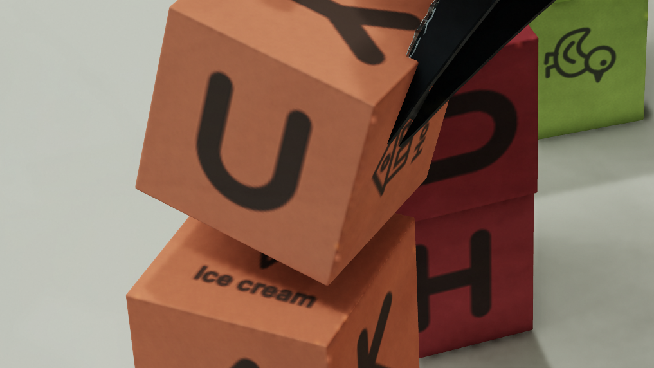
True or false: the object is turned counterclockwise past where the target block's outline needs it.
False

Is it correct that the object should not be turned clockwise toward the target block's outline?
Yes

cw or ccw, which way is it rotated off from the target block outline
cw

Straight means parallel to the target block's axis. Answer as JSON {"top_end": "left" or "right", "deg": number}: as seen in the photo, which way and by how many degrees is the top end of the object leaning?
{"top_end": "right", "deg": 14}

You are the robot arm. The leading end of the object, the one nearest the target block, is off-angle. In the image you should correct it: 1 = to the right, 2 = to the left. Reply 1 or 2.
1

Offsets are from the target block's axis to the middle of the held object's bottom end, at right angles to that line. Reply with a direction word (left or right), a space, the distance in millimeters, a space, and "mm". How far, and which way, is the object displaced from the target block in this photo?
right 3.6 mm

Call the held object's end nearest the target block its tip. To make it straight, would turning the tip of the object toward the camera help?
Yes

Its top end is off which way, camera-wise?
Toward the camera.

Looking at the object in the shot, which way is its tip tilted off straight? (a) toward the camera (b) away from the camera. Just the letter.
b

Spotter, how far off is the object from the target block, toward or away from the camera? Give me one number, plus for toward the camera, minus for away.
-8.3 mm
